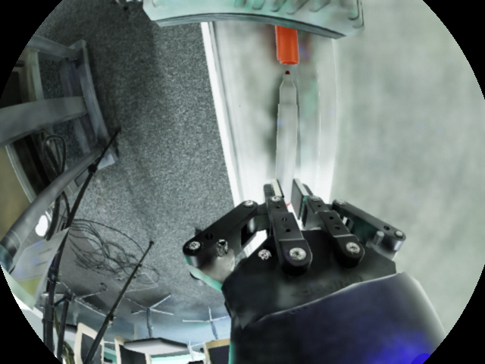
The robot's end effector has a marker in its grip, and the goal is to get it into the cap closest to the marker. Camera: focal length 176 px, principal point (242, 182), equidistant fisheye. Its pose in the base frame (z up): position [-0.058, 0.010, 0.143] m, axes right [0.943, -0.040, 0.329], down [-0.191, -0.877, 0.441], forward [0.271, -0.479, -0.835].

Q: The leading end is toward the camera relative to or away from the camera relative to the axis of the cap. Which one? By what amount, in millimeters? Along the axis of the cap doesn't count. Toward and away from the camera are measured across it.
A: Unclear from this view: probably between 3.0 mm toward and 17.0 mm away. I'd look again from closer, or from another side.
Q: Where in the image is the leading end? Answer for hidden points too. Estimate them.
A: (287, 70)
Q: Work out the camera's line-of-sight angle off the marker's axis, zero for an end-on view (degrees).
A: 74.1 degrees
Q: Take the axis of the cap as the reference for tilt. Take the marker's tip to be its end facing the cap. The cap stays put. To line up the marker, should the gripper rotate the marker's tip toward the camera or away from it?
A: Rotate the tip 7.9° toward the camera.
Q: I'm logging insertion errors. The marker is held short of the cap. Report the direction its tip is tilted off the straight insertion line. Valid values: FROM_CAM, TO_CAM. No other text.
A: FROM_CAM
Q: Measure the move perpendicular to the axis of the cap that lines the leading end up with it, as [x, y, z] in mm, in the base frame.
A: [0.0, 0.0, 3.4]
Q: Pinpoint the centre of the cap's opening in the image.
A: (289, 62)
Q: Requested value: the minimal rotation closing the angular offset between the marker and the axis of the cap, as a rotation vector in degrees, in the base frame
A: [6, 0, 5]
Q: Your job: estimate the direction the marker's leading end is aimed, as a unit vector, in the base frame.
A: [0.08, 0.99, -0.12]
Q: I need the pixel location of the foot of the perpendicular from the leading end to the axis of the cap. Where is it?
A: (289, 70)
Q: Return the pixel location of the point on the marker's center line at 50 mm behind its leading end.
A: (287, 127)
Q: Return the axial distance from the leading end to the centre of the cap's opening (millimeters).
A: 6.8 mm
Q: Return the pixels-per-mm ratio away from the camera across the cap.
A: 0.2
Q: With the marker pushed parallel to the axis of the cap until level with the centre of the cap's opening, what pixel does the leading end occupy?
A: (287, 63)
